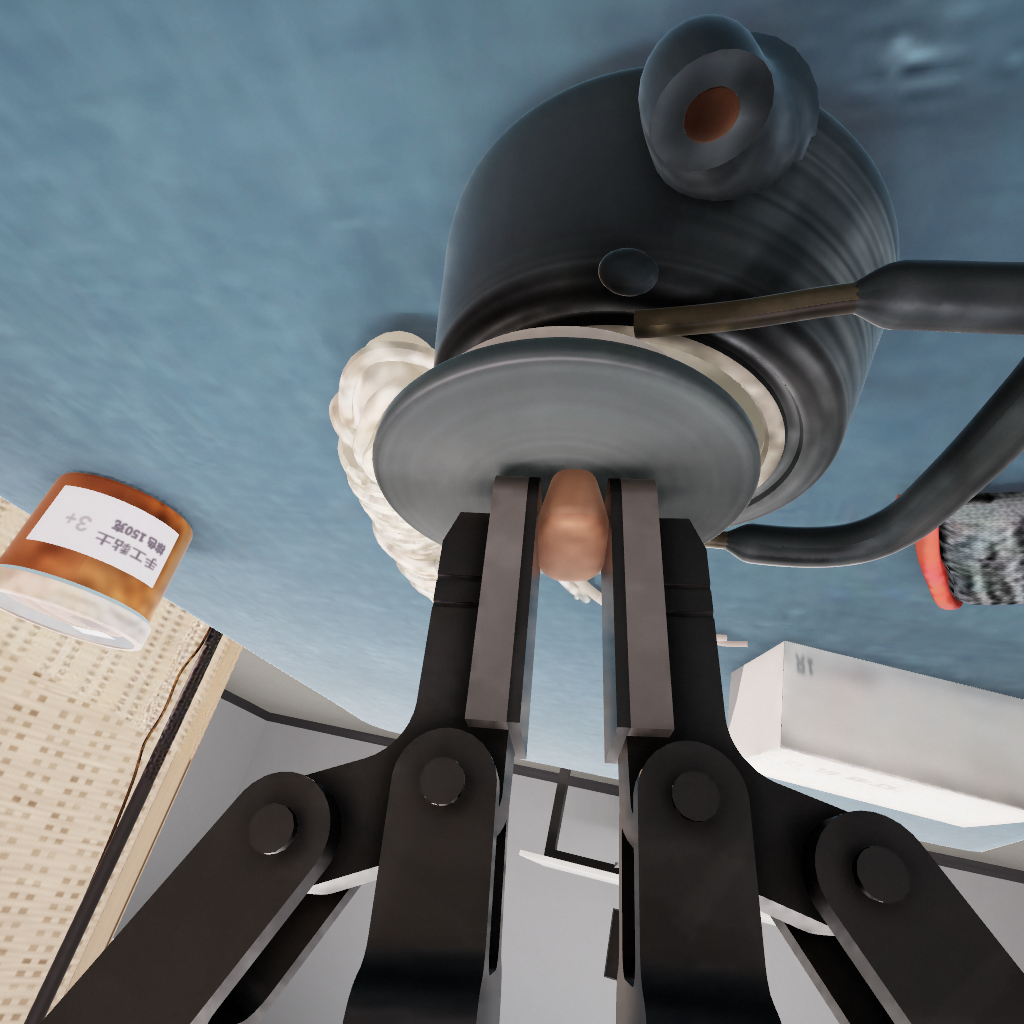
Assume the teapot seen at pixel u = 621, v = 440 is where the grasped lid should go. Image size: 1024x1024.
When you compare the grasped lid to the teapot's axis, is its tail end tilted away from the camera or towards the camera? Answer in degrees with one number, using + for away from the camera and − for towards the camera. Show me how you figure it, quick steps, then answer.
If it were straight, the grasped lid would be seen about 53° from end-on
It's seen about 51° from end-on
Its tail end leans 53 - 51 = 2° towards the camera, so its leading end points away from the camera
Answer: -2

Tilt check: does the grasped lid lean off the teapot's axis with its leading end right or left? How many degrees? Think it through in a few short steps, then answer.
Leading end at (563, 430)
20 mm back along its center line: (559, 531)
If it were straight, that would be at (539, 530)
The difference has a component of 20.2 px right
At about 6.36 px/mm, that's 20.2 / 6.36 = 3.2 mm
Its tail end leans asin(3.2 / 20) = 9° that way, so its leading end points left
Answer: Left, 9°

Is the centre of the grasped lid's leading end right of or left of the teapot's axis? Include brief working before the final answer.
Leading end at (563, 430), teapot at (621, 440)
Gap along the axis ≈ 10.6 mm
Pushed straight in, it lands at (574, 384)
Its miss has a component of 57.5 px left
Scale that way ≈ 5.33 px/mm
Offset = 57.5 / 5.33 = 10.8 mm
Answer: Left

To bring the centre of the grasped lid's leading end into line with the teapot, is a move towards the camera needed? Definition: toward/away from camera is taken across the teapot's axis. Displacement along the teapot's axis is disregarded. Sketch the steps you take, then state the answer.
Leading end at (563, 430), teapot at (621, 440)
Gap along the axis ≈ 10.6 mm
Pushed straight in, it lands at (574, 384)
Its miss has a component of 45.7 px towards the camera
Scale that way ≈ 3.36 px/mm
Offset = 45.7 / 3.36 = 13.6 mm
Answer: No
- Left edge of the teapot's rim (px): (490, 414)
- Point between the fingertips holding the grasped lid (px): (572, 546)
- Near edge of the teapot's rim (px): (648, 343)
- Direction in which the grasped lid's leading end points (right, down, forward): [0.07, -0.85, 0.52]
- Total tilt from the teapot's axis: 9°
